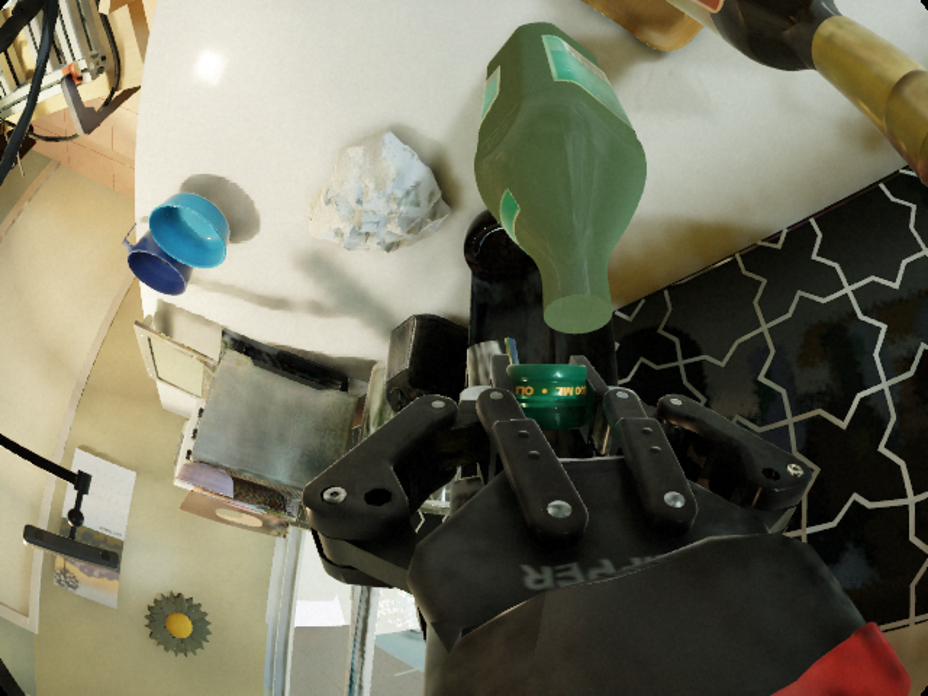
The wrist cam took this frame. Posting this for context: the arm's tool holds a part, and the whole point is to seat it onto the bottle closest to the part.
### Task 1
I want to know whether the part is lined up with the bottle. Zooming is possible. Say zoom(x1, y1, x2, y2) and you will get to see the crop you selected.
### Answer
zoom(440, 240, 650, 450)
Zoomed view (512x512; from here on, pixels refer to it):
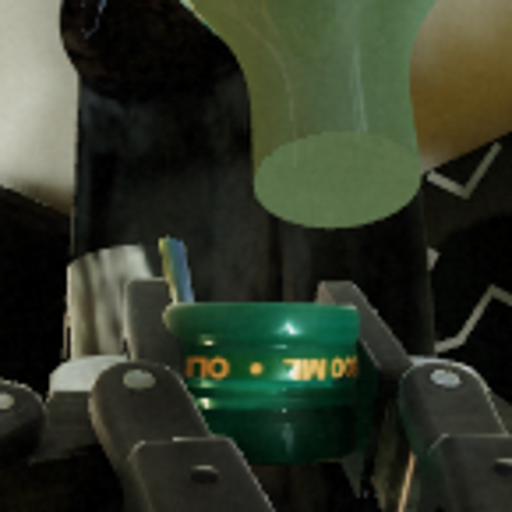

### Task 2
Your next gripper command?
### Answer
Tilt the part's back end 3° right and 26° to the near side, pivoting on its leading end. Move the part 12.5 mm right and 16.7 mm to the near side. Then slide it straight on.
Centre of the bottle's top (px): [337, 183]
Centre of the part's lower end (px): [262, 304]
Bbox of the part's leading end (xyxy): [164, 302, 359, 305]
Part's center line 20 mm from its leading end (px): [259, 431]
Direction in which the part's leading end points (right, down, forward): [0.02, -1.00, 0.05]
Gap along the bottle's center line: 10.9 mm
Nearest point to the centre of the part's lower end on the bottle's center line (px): [342, 247]
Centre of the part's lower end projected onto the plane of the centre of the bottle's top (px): [261, 244]
